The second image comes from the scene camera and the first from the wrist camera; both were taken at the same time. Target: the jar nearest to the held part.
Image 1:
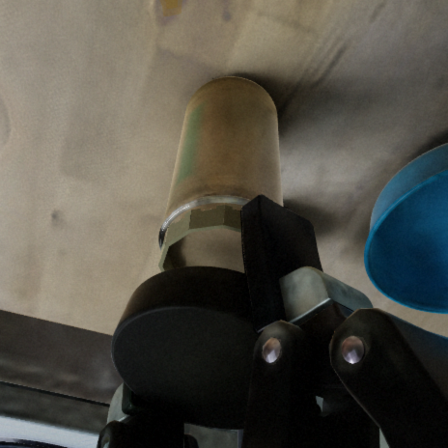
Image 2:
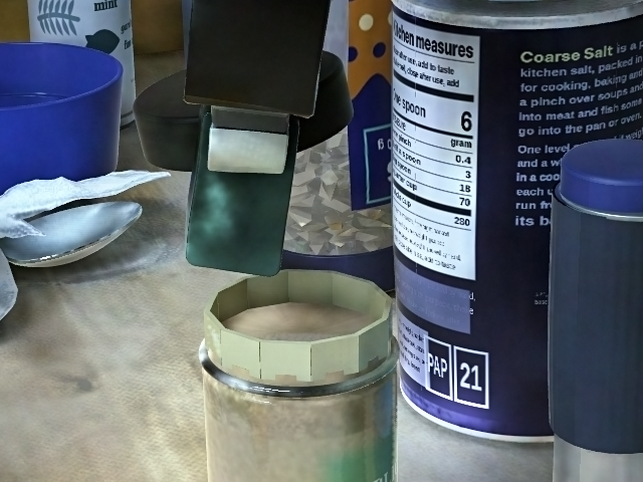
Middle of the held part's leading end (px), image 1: (216, 333)
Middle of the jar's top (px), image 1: (220, 269)
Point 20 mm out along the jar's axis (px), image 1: (217, 317)
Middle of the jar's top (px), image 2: (298, 305)
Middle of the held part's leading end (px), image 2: (249, 134)
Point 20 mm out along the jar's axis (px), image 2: (296, 225)
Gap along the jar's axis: 37.5 mm
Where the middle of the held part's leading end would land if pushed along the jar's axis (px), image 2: (253, 281)
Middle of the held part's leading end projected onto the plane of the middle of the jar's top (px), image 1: (223, 233)
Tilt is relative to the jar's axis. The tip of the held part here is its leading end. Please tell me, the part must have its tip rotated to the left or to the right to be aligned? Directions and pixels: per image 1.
To the left.
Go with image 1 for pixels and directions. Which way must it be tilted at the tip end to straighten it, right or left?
left
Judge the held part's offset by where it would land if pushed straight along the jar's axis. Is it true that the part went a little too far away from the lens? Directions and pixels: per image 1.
No
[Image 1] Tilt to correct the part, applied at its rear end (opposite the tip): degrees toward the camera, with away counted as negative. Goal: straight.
-6°
